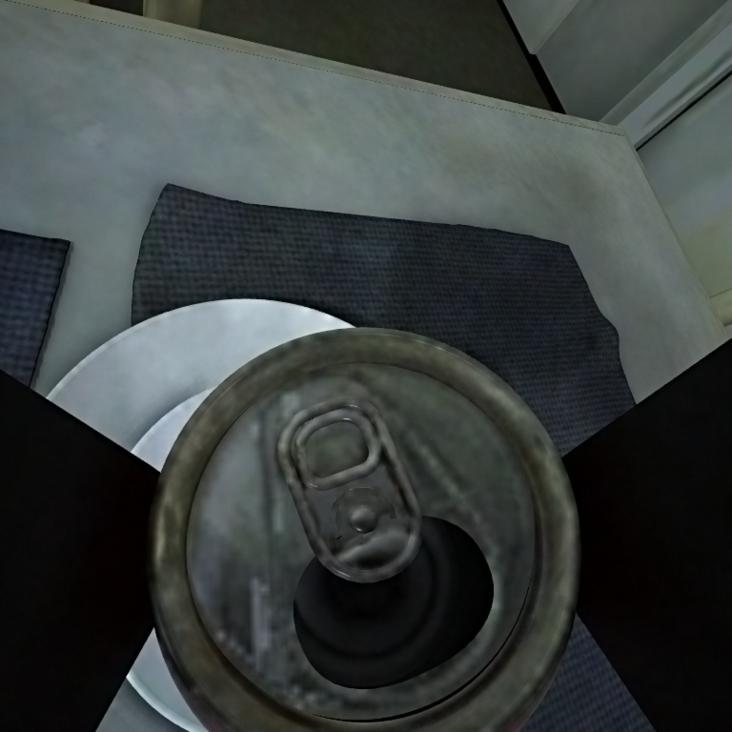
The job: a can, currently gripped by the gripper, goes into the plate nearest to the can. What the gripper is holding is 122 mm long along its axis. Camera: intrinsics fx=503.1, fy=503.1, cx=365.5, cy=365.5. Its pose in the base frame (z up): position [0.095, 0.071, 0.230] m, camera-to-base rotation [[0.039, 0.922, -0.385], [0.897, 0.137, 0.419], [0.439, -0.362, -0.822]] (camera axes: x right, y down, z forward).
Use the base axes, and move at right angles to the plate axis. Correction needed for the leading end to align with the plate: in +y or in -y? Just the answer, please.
-y

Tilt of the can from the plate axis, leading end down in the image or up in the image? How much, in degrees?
7° down

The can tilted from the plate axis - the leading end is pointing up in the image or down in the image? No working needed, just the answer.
down

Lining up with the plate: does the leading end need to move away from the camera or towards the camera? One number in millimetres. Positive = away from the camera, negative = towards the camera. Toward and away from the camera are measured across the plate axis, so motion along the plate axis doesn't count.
-15.0

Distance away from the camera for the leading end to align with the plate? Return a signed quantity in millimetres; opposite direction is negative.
-15.0

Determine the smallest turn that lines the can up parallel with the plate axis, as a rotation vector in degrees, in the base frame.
[-25, 3, 0]

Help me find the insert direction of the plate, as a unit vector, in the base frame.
[0.00, 0.00, -1.00]

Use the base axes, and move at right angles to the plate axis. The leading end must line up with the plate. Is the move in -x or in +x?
-x

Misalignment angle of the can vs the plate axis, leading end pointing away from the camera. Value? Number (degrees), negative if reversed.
25

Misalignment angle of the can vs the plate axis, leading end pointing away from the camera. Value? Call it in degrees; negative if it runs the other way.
25

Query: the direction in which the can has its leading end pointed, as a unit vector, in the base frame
[0.06, 0.43, -0.90]

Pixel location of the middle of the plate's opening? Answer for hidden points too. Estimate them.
x=280, y=517

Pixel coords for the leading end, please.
x=362, y=574

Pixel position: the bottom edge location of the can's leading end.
x=377, y=661

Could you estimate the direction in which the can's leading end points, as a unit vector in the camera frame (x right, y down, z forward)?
[-0.01, 0.44, 0.90]

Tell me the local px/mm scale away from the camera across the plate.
2.4

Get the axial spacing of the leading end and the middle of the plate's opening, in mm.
34.8

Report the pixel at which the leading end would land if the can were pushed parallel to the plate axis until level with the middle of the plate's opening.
x=324, y=576

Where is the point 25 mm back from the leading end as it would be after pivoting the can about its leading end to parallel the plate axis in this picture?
x=398, y=573

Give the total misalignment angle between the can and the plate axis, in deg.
26
